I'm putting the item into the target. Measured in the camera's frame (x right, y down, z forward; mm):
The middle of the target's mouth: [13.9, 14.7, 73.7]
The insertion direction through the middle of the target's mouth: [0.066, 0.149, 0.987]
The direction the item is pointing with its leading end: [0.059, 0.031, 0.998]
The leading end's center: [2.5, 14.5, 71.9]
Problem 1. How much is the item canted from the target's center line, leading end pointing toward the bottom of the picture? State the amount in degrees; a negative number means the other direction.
-7
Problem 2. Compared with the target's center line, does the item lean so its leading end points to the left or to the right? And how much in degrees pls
0°
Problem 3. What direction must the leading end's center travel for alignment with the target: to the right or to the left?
Right
